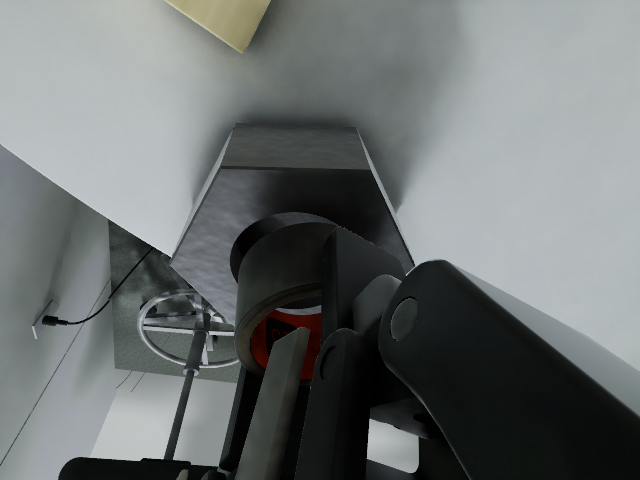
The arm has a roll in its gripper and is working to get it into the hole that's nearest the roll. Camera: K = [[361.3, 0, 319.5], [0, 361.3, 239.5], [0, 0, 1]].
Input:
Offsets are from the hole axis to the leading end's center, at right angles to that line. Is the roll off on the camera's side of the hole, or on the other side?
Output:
the camera's side
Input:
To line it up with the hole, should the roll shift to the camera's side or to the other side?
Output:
the other side
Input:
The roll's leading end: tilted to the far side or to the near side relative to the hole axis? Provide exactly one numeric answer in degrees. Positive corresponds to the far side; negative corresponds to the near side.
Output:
0
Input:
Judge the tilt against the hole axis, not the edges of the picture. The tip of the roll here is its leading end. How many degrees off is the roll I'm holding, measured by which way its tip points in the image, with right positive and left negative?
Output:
-4°
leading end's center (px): [308, 277]
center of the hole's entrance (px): [295, 266]
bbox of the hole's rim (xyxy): [230, 212, 358, 309]
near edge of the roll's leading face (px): [308, 221]
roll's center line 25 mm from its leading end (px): [317, 339]
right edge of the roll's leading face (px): [375, 272]
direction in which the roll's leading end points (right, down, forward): [-0.13, -0.61, 0.78]
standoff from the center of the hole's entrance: 10.0 mm
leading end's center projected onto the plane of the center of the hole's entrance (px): [307, 258]
